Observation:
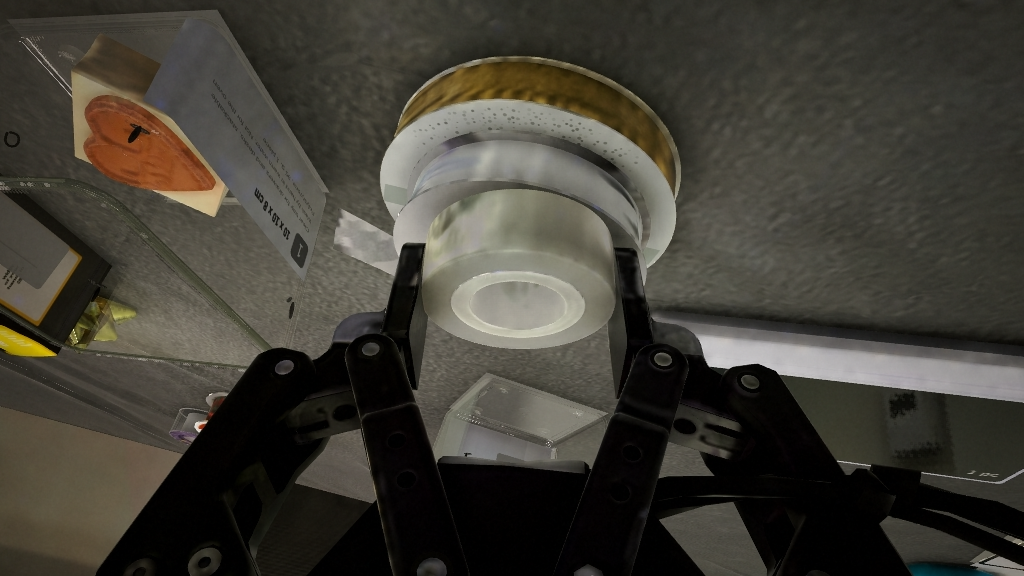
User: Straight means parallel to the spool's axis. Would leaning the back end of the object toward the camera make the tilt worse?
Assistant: Yes
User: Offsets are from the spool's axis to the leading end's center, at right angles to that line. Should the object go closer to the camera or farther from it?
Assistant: Farther
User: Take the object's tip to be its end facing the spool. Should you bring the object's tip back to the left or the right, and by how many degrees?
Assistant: The right, 9°
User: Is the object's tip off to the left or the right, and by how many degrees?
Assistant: The left, 9°
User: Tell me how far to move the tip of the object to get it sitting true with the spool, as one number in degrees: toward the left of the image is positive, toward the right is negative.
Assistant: -9°
